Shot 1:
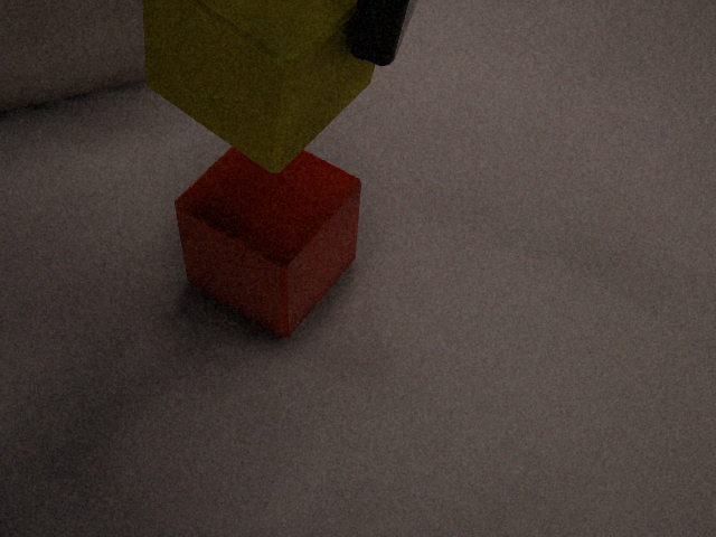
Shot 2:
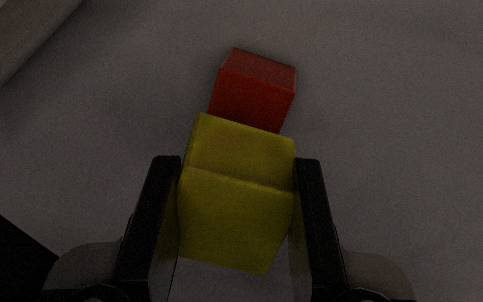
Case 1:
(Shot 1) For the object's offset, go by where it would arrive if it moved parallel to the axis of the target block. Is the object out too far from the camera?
No
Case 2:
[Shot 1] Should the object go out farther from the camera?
Yes
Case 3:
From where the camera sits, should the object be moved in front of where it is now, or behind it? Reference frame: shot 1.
behind
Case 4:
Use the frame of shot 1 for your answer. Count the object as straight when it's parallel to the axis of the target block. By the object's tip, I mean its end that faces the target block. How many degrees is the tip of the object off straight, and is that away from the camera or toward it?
5.9°, away from the camera
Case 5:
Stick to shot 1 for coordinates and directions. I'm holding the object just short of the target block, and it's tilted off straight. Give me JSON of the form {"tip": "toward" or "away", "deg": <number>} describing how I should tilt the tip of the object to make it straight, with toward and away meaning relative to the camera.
{"tip": "toward", "deg": 5.9}
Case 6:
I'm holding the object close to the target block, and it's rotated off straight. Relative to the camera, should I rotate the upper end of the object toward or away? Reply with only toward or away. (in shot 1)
away
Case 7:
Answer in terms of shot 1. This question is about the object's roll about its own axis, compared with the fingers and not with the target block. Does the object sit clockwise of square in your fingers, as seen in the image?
Yes
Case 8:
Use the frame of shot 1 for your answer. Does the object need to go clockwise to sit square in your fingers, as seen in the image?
No
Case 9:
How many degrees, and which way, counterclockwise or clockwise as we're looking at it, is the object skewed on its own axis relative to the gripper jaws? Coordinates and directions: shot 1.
16.2 degrees clockwise
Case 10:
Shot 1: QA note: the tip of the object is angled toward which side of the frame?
Left
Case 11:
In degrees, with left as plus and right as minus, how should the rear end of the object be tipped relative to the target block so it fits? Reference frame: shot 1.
+6.1°
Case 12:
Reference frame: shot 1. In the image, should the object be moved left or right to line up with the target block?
Right
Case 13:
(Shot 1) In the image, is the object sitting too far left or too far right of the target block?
Left
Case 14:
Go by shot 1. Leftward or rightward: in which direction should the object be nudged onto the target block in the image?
Rightward
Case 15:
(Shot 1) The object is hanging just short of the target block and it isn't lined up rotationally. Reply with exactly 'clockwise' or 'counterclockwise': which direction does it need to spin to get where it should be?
counterclockwise
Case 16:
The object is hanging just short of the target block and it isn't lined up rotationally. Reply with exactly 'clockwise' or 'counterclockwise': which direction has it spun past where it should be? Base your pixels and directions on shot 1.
clockwise
